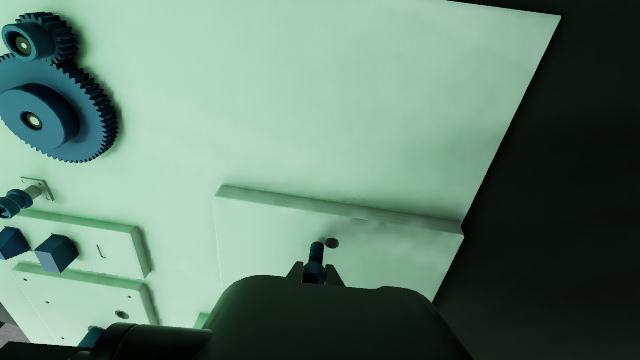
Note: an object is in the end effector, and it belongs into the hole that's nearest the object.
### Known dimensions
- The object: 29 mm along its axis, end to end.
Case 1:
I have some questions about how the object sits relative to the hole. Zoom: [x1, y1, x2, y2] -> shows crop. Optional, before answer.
[280, 220, 380, 320]
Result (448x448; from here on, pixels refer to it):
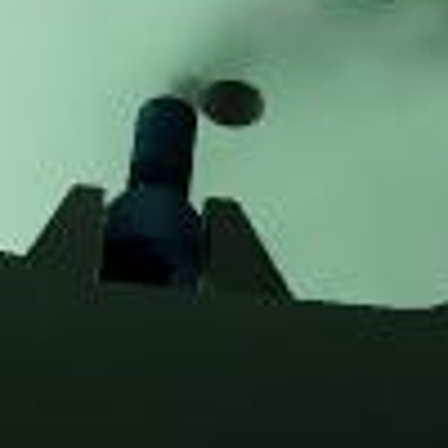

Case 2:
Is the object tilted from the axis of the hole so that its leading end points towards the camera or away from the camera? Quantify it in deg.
4 degrees away

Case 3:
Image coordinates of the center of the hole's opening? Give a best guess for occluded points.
(232, 104)

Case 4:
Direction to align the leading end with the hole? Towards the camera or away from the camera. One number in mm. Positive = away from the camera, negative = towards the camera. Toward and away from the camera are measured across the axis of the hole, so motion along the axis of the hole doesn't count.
+0.1

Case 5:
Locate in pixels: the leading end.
(167, 115)

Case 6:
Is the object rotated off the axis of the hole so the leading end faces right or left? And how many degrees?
1 degree left

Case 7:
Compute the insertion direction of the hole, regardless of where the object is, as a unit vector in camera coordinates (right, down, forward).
[0.11, -0.54, 0.83]

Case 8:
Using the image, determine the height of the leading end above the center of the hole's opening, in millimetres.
4.0

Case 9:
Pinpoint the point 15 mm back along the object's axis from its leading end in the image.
(155, 194)

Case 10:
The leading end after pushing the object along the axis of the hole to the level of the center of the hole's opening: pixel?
(170, 95)

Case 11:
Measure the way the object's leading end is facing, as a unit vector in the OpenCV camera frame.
[0.09, -0.48, 0.87]
